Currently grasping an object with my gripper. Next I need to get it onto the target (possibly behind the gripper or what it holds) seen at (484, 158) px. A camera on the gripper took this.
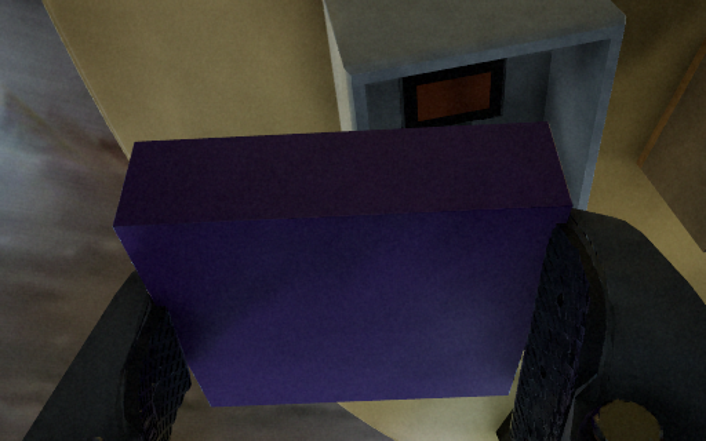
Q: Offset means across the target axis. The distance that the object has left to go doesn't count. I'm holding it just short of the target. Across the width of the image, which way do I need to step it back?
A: To the right.
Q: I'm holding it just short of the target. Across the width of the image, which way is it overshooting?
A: To the left.
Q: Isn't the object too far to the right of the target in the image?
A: No
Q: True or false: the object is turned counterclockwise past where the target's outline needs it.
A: False
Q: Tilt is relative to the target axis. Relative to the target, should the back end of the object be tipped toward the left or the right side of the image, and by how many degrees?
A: Toward the right side, 10 degrees
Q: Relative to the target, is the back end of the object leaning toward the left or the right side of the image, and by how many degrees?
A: Toward the left side, 10 degrees
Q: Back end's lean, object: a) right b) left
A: b
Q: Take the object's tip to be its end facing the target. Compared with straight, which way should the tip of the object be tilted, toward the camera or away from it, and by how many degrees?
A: Away from the camera, 4°
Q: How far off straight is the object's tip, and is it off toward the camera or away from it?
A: 4°, toward the camera
